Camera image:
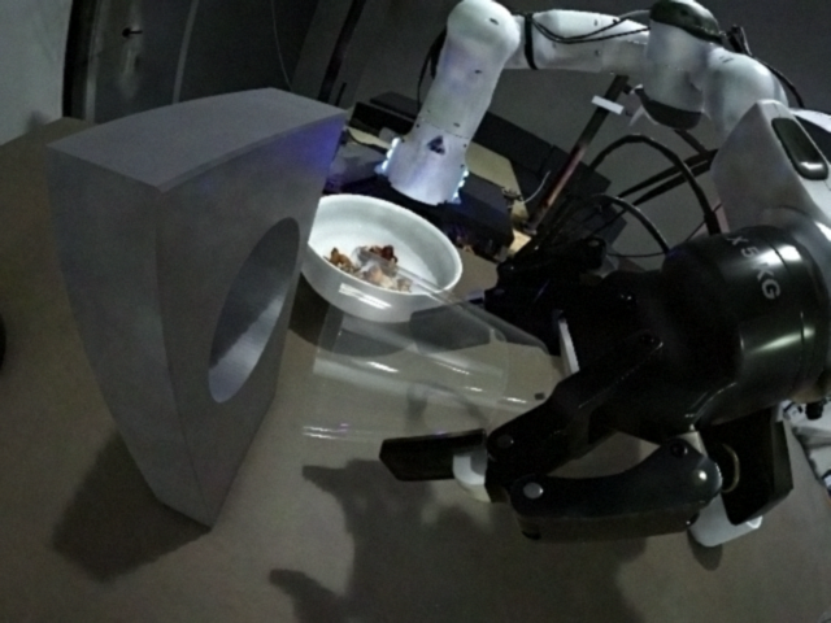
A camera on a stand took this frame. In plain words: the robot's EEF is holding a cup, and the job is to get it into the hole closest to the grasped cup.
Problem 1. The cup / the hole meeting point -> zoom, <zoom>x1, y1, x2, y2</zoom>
<zoom>50, 100, 520, 570</zoom>
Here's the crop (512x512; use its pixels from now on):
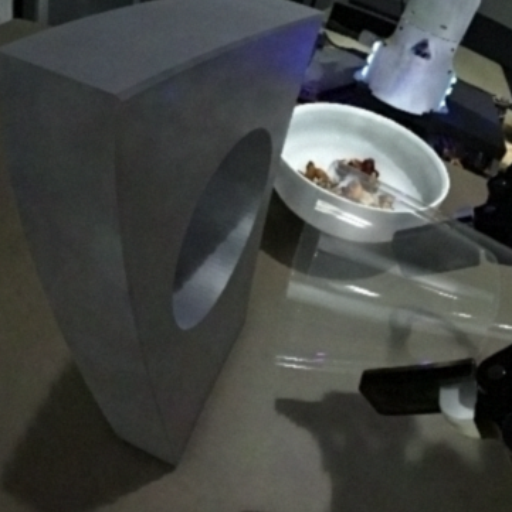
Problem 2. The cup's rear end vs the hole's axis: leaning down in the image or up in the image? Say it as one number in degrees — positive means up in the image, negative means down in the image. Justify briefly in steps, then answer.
Leading end at (304, 261)
50 mm back along its center line: (435, 299)
If it were straight, that would be at (431, 310)
The difference has a component of 11.6 px up in the image
At about 2.68 px/mm, that's 11.6 / 2.68 = 4.3 mm
Its rear end leans asin(4.3 / 50) = 5° that way, so its leading end points down in the image
So: +5
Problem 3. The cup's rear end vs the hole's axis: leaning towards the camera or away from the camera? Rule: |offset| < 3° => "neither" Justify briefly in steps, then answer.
If it were straight, the cup would be seen about 86° from end-on
It's seen about 85° from end-on
Its rear end leans 86 - 85 = 1° towards the camera, so its leading end points away from the camera
So: neither
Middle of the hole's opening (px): (226, 230)
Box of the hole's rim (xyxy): [172, 128, 271, 328]
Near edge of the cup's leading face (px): (293, 256)
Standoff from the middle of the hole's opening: 30.9 mm
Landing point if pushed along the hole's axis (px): (227, 229)
